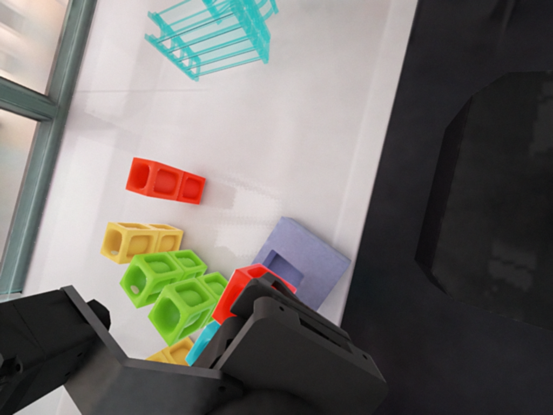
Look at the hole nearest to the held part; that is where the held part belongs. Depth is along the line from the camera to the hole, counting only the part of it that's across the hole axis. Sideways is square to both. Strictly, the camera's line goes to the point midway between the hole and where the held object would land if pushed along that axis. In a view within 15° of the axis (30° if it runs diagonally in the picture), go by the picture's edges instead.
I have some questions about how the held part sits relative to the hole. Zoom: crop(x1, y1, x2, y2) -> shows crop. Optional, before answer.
crop(200, 230, 330, 360)
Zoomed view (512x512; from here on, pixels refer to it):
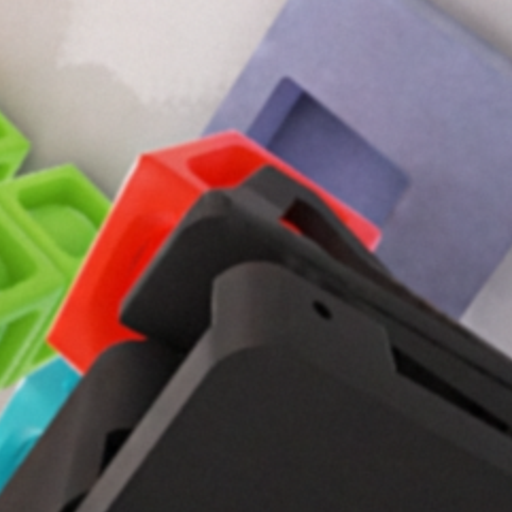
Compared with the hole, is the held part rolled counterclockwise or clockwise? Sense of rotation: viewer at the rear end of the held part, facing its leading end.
counterclockwise
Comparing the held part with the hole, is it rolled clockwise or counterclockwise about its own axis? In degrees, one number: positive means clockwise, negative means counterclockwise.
-6.5
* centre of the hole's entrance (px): (302, 189)
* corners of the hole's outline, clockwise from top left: (284, 72), (412, 178), (320, 312), (202, 199)
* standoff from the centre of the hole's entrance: 34.9 mm
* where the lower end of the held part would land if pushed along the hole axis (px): (317, 222)
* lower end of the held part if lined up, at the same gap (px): (246, 218)
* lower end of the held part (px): (264, 256)
